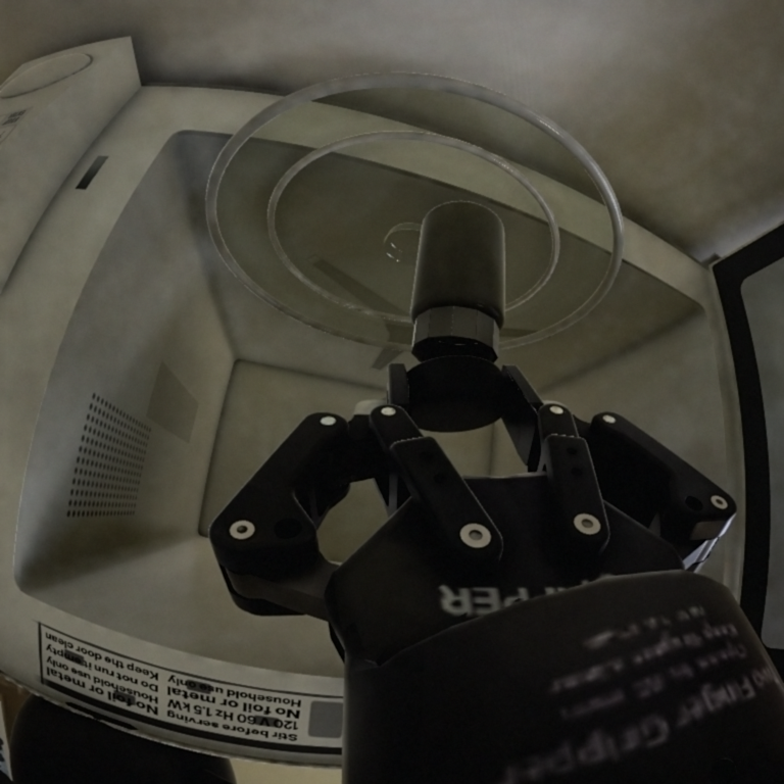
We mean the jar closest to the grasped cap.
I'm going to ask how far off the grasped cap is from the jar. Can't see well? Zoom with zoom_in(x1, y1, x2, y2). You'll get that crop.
zoom_in(370, 270, 540, 440)
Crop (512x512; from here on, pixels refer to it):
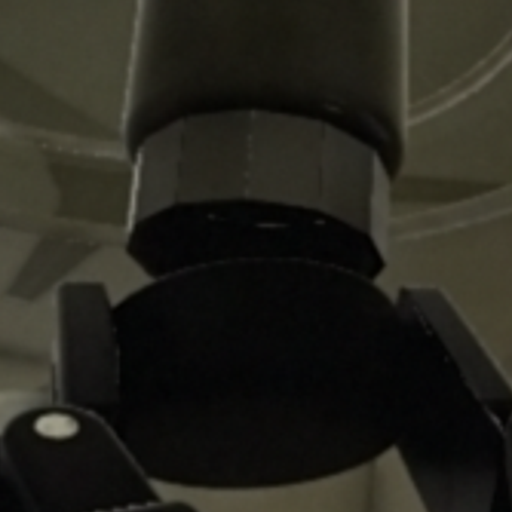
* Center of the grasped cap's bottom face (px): (248, 328)
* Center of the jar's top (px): (254, 258)
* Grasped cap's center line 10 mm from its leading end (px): (253, 393)
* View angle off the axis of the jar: 65.9°
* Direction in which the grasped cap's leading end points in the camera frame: [0.00, -0.90, 0.43]
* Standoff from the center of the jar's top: 9 mm
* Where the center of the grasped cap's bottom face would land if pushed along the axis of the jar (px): (253, 269)
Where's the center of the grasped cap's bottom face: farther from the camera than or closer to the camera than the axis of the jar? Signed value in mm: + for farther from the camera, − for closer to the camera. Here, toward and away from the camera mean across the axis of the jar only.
4
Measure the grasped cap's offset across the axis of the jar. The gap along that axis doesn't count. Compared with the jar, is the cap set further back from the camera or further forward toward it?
Further back
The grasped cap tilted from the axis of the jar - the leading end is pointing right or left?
Left
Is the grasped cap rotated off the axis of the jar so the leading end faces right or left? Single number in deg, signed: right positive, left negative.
-8.6
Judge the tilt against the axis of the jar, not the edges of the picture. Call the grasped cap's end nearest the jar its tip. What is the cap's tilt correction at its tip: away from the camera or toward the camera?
The tip needs 6.3° toward the camera.
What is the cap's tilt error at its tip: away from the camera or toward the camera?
The tip is off by 6.3° away from the camera.
